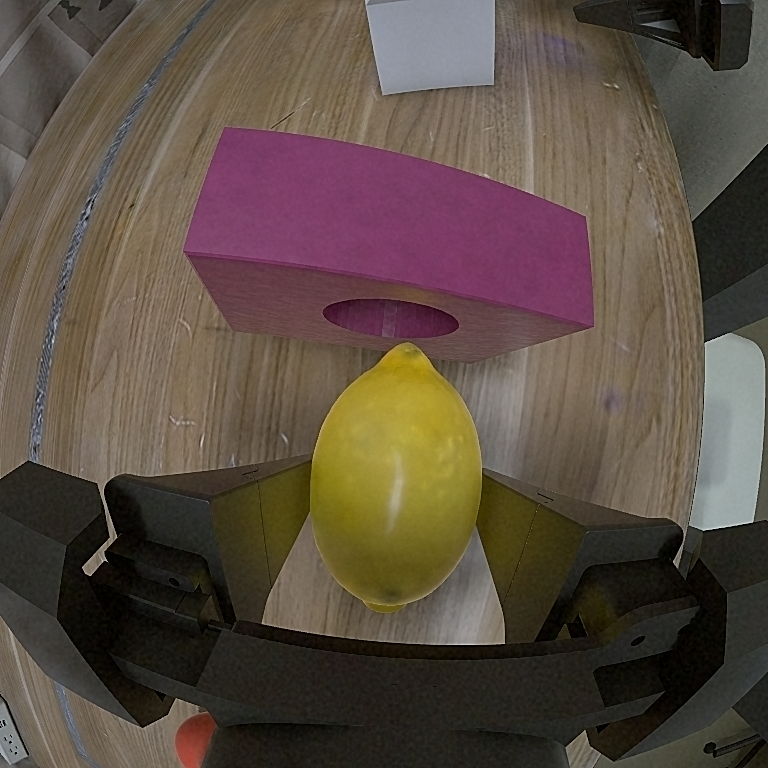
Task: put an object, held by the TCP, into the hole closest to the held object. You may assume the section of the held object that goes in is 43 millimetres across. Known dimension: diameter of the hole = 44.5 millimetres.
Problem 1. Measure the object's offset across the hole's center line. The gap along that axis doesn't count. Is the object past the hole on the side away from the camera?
Yes

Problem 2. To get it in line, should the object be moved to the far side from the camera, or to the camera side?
To the camera side, 3 mm.

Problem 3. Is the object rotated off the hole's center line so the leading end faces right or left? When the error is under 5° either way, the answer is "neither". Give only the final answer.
neither

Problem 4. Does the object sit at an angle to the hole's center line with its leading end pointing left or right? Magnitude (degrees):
left, 0.9°

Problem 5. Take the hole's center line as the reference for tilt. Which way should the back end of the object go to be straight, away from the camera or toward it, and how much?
Toward the camera, 8.9 degrees.

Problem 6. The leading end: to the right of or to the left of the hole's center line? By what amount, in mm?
right, 6 mm

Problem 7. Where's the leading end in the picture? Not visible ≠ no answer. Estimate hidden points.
(407, 342)

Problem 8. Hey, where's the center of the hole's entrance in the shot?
(390, 321)

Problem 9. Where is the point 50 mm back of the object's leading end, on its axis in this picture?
(395, 490)

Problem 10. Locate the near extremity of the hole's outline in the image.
(390, 299)

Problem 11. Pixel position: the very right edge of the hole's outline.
(458, 328)

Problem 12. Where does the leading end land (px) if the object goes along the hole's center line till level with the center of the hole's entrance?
(409, 325)
